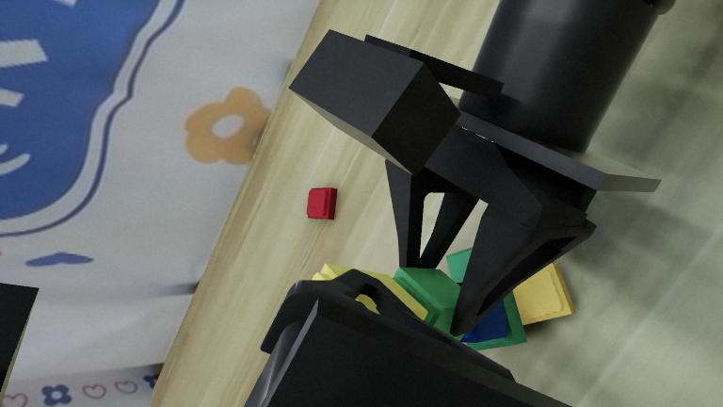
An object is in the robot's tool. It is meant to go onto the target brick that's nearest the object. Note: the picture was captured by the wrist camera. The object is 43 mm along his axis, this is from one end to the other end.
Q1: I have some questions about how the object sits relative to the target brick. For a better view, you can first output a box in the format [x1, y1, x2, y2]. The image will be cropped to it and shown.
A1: [300, 240, 460, 400]
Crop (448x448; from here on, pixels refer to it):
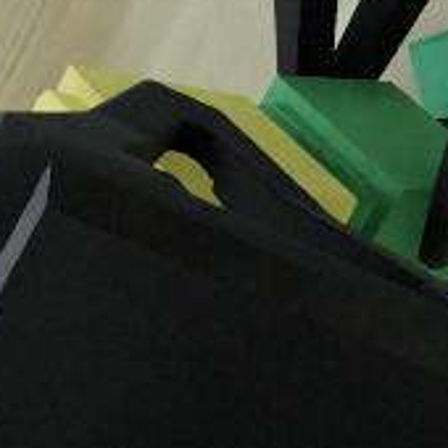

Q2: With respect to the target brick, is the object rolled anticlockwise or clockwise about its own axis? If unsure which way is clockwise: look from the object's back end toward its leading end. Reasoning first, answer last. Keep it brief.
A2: Across its leading end, its midline runs from x=220, y=307 to x=300, y=144
Matched to the target brick, that would run from x=215, y=300 to x=306, y=150
So it's rolled about 6° anticlockwise
=> Anticlockwise

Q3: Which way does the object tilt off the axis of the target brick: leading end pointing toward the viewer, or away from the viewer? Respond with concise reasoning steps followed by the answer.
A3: If it were straight, the object would be seen about 39° from end-on
It's seen about 46° from end-on
Its back end leans 46 - 39 = 7° away from the viewer, so its leading end points toward the viewer
=> Toward

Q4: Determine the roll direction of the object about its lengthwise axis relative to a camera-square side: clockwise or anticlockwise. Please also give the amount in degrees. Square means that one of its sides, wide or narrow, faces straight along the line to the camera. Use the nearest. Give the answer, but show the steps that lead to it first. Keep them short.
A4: Across its leading end, its midline runs from x=220, y=307 to x=300, y=144
Square to the camera, that would run from x=253, y=327 to x=266, y=130
So it's rolled about 31° clockwise
=> Clockwise, 31°

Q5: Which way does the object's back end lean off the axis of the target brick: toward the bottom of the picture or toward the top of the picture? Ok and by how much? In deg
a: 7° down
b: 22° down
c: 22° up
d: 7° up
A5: d

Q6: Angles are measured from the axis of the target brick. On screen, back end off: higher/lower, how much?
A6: Higher, 7°

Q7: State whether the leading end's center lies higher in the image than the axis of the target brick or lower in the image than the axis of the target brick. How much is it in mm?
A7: Lower, 3.4 mm

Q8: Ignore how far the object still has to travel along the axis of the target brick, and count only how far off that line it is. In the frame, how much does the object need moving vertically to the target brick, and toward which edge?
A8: 3.4 mm, toward the top edge
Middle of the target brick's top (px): x=274, y=205
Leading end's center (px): x=260, y=226
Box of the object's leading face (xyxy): [173, 95, 361, 372]
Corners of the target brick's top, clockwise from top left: x=261, y=92, x=368, y=193, x=287, y=323, x=191, y=214
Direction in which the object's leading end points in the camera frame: [0.76, 0.24, 0.60]
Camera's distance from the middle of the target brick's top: 20.4 cm
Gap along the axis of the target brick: 3.5 mm
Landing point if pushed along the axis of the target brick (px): x=273, y=225
